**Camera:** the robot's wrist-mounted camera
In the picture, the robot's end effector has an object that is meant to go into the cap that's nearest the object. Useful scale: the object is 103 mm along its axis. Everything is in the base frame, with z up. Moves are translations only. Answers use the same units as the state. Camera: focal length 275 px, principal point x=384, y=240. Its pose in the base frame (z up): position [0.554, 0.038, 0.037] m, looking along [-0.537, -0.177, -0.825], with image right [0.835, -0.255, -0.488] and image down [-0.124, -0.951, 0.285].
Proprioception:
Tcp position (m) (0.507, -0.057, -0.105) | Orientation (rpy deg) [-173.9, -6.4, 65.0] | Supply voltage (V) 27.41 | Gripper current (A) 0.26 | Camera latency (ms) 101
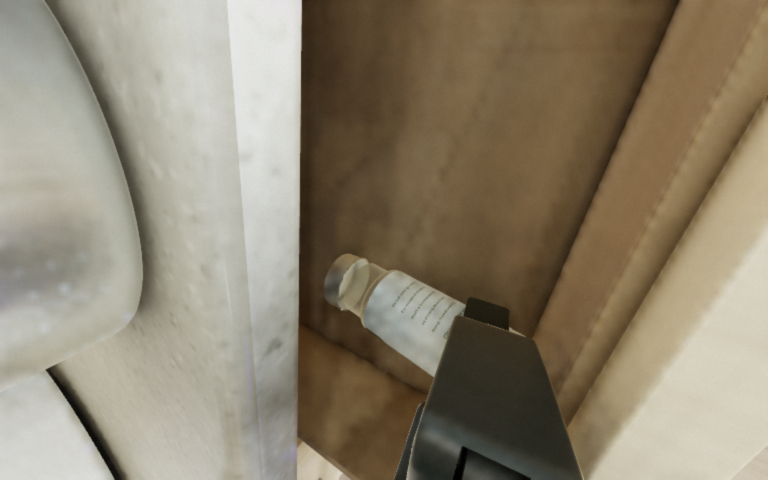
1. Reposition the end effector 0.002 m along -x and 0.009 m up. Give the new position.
(0.505, -0.057, -0.096)
